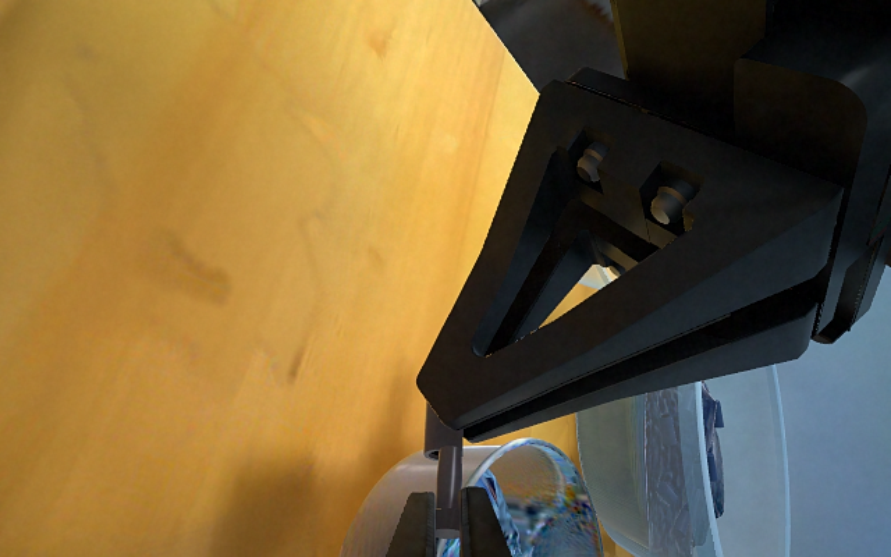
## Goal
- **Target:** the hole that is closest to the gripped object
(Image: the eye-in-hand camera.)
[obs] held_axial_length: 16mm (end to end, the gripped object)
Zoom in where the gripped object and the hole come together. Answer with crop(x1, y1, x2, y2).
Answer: crop(390, 367, 580, 557)
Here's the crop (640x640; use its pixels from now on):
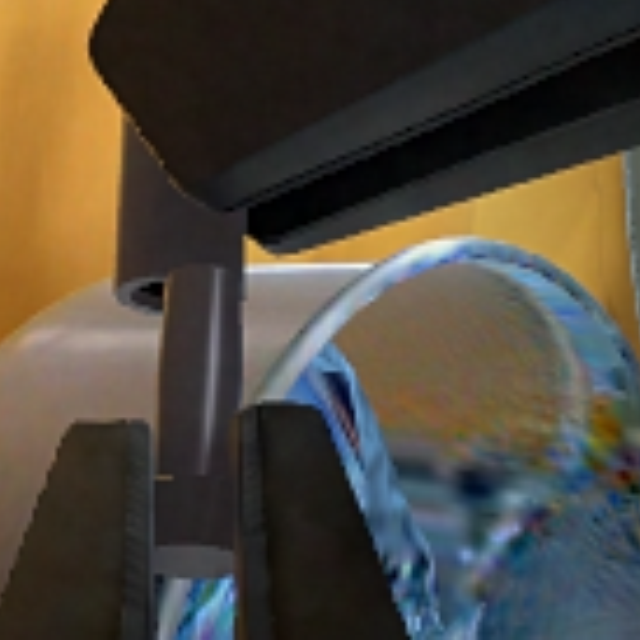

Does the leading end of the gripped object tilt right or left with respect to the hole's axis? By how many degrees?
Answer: 0°

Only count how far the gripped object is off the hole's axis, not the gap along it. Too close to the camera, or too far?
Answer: Too close.

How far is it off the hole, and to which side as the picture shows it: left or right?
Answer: 1.5 mm to the right

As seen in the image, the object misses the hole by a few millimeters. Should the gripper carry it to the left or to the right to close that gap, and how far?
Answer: To the left, 1.5 mm

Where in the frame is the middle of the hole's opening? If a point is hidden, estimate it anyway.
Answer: [179, 295]

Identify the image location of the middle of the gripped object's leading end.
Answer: [204, 280]

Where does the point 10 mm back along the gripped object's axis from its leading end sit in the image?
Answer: [197, 449]

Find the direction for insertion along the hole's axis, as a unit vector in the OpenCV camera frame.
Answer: [0.05, -0.79, 0.61]

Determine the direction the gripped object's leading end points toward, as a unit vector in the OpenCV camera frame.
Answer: [0.05, -0.74, 0.67]

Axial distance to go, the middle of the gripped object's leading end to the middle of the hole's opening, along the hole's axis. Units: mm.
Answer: 0.9 mm

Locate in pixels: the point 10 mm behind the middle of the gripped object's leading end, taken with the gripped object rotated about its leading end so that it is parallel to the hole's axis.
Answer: [197, 453]

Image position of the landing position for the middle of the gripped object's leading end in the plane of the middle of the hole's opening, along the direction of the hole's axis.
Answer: [204, 264]
